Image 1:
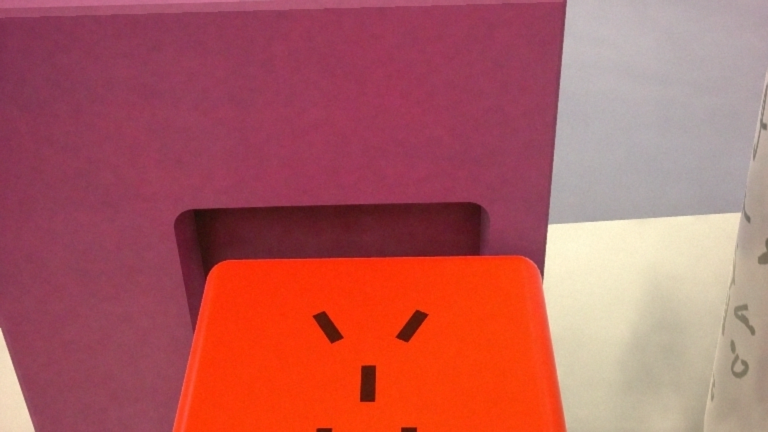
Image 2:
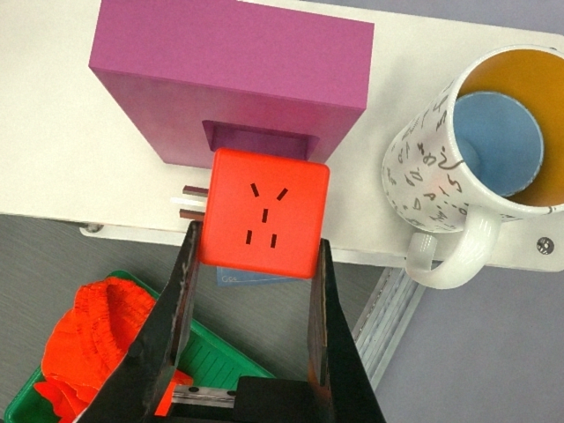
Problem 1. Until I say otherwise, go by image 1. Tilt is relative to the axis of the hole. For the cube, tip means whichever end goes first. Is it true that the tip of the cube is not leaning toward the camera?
No
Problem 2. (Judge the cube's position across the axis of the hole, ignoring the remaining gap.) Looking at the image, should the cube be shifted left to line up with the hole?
Yes
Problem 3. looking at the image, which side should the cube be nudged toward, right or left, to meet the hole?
left
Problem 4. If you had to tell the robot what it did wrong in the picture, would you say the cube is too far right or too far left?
I'd say it's too far right.
